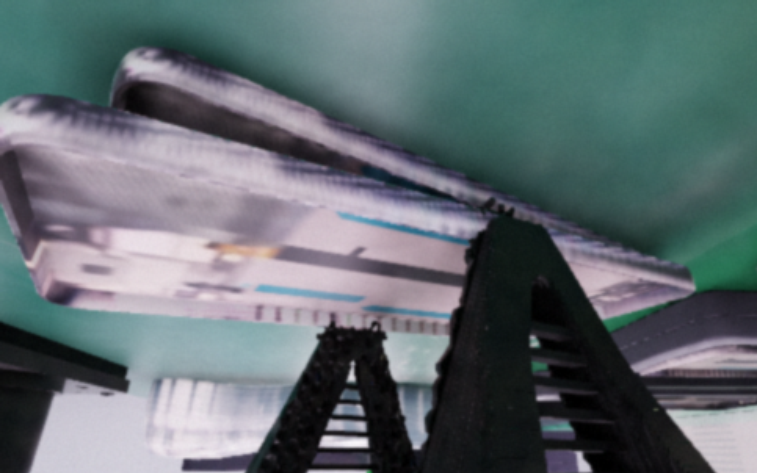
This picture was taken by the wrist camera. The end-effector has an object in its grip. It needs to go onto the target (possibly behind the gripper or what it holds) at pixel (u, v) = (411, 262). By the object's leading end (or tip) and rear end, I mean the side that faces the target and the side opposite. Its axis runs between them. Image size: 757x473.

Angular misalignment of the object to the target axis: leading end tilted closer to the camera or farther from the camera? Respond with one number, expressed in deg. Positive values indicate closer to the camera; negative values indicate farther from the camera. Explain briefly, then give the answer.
If it were straight, the object would be seen about 68° from end-on
It's seen about 70° from end-on
Its rear end leans 70 - 68 = 2° farther from the camera, so its leading end points closer to the camera
So: 2
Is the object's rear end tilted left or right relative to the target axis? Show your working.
Leading end at [409, 270]
10 mm back along its center line: [411, 305]
If it were straight, that would be at [409, 305]
The difference has a component of 2.0 px right
At about 3.68 px/mm, that's 2.0 / 3.68 = 0.5 mm
Its rear end leans asin(0.5 / 10) = 3° that way, so its leading end points left
So: right
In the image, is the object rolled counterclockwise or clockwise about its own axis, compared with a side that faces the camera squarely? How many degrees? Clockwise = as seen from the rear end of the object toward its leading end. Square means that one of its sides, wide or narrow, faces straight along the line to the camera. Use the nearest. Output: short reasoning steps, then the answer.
Across its leading end, its midline runs from [29, 209] to [593, 300]
Square to the camera, that would run from [116, 292] to [707, 249]
So it's rolled about 34° clockwise
So: 34 degrees clockwise
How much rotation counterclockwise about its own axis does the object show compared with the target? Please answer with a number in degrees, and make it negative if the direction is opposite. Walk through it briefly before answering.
Across its leading end, its midline runs from [29, 209] to [593, 300]
Matched to the target, that would run from [26, 198] to [583, 303]
So it's rolled about 3° counterclockwise
So: 3
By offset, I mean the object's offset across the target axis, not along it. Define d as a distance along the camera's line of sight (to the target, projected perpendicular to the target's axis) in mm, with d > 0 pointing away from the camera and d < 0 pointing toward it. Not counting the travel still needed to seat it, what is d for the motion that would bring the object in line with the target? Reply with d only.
13.0
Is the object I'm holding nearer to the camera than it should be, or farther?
It's nearer than it should be.
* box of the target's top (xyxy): [90, 56, 667, 325]
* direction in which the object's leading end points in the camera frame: [-0.06, -0.92, 0.39]
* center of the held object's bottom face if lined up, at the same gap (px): [411, 286]
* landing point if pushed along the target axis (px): [408, 244]
